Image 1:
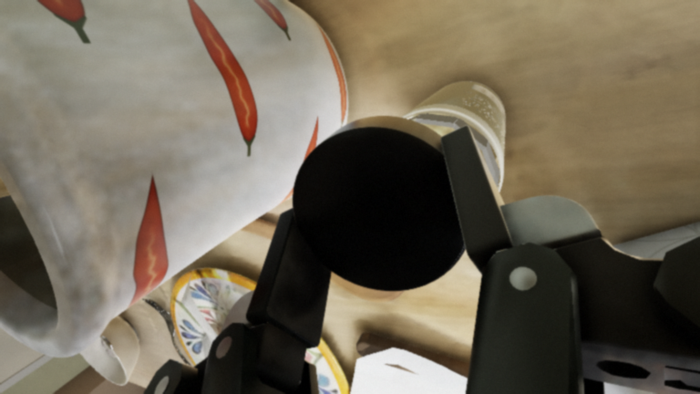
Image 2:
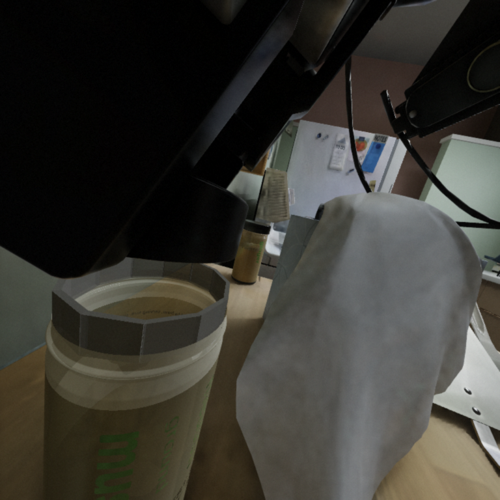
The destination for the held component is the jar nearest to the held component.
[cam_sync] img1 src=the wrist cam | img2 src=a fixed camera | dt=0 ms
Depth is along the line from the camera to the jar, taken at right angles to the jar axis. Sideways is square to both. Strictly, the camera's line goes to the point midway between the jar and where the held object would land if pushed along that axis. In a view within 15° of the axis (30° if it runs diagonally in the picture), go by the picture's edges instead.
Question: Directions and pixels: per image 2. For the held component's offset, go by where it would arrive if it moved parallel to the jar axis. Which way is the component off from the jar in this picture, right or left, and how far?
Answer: Left, 6.7 mm
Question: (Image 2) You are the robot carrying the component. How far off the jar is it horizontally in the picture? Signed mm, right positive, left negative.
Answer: -6.7 mm
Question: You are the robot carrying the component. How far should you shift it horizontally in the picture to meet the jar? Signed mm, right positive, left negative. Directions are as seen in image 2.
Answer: +6.7 mm
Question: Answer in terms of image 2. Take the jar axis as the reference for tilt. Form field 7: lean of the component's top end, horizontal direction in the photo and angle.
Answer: Right, 5°
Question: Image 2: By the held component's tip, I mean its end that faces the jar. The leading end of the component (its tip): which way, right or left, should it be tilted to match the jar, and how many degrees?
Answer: Right, 5°
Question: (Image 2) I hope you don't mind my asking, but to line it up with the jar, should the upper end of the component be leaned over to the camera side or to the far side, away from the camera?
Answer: Camera side
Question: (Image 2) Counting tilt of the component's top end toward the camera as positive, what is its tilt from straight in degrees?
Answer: -5°
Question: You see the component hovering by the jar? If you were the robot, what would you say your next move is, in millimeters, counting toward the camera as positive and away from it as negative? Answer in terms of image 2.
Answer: -6.0 mm
